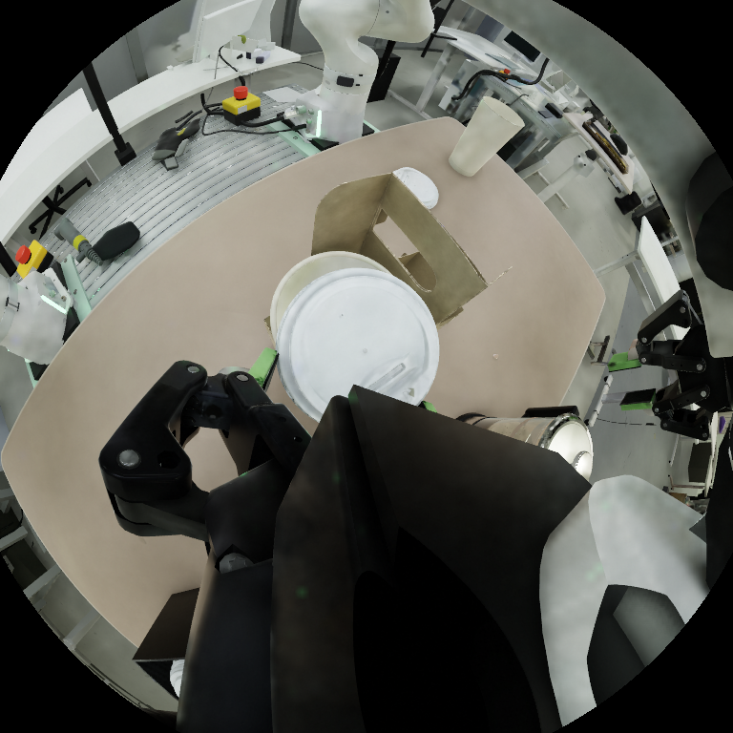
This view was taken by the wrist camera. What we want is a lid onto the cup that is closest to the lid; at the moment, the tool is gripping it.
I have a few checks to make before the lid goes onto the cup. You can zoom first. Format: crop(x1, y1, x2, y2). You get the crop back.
crop(170, 120, 580, 530)
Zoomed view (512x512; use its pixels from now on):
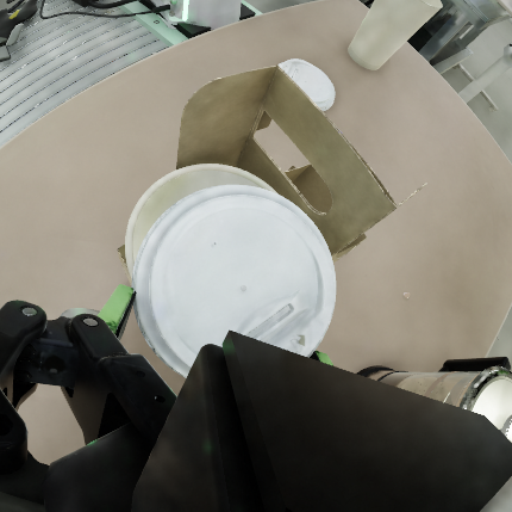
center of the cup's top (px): (218, 242)
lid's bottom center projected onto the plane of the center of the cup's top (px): (233, 292)
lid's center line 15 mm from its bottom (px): (246, 288)
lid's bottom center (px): (238, 287)
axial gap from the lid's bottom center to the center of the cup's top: 10.1 mm
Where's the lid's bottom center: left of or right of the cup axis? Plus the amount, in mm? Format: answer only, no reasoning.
right, 7.3 mm
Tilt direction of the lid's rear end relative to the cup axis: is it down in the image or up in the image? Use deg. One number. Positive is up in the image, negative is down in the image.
-12
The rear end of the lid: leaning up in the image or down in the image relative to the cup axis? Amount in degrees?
down, 12°
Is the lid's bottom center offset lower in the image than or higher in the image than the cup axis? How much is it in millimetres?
lower, 23.9 mm
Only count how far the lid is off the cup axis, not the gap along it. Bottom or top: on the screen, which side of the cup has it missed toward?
bottom
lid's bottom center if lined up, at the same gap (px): (222, 235)
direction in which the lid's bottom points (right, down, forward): [-0.23, -0.06, 0.97]
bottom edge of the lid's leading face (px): (233, 390)
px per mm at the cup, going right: 2.1
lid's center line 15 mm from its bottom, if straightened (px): (246, 280)
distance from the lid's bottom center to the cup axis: 25.0 mm
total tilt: 12°
